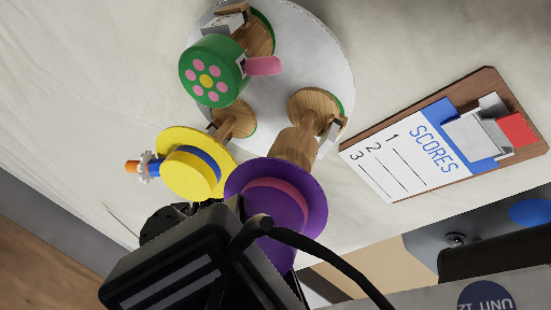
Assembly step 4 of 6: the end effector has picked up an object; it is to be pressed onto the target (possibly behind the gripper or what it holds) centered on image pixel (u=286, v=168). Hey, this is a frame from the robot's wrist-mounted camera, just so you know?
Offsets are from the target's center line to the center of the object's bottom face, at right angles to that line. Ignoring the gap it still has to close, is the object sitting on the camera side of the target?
Yes

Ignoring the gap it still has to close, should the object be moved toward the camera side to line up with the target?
No

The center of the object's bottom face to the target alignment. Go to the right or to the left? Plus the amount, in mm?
3.2 mm left

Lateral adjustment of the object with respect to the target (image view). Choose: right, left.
Left

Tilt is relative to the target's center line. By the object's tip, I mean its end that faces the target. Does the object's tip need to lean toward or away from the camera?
It needs to lean toward the camera.
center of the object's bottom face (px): (274, 204)
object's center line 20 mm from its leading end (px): (266, 222)
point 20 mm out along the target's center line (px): (278, 186)
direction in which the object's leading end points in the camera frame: [0.27, -0.46, 0.85]
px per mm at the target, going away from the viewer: 0.8
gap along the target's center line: 39.0 mm
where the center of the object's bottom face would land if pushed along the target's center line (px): (291, 167)
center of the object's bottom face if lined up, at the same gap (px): (269, 205)
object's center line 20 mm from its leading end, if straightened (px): (264, 227)
